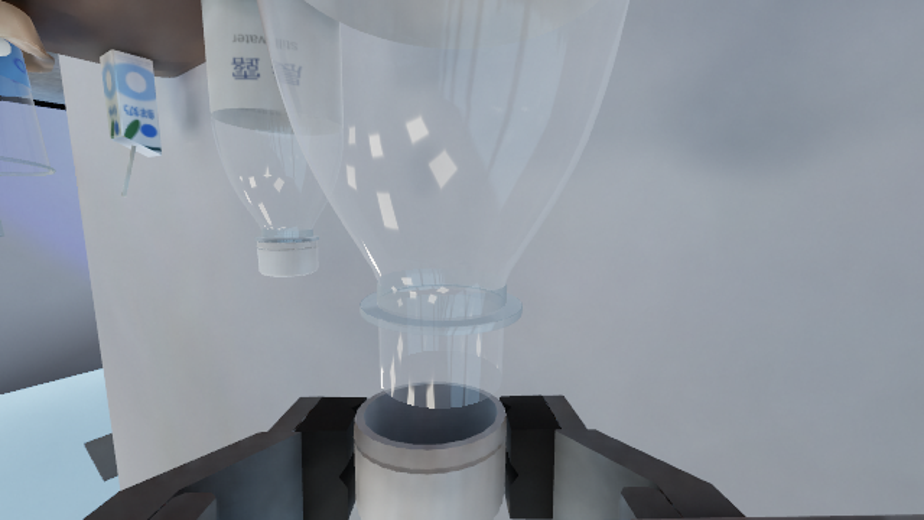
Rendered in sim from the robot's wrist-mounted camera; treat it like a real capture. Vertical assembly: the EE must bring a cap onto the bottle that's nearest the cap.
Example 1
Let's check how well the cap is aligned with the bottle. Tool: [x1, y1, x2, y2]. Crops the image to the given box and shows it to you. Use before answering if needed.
[300, 210, 610, 520]
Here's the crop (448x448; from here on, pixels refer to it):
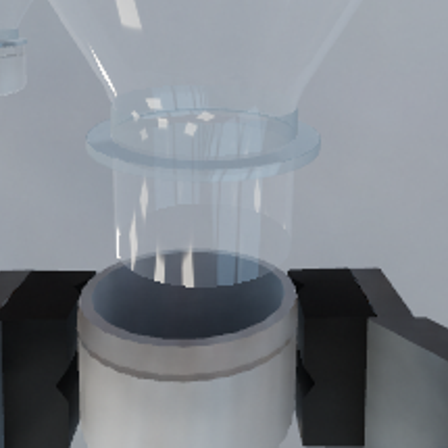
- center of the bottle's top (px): (205, 144)
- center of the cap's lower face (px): (189, 287)
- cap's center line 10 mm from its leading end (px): (189, 355)
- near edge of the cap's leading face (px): (187, 348)
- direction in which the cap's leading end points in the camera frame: [0.01, -1.00, -0.03]
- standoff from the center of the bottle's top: 20.5 mm
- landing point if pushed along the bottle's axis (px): (190, 151)

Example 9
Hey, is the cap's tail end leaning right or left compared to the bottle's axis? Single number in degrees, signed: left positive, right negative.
0

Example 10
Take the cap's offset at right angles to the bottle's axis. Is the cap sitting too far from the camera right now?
No

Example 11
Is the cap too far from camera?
No

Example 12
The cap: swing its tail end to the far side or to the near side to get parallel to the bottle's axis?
far side

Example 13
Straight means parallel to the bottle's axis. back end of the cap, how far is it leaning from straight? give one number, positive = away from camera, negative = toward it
-7°
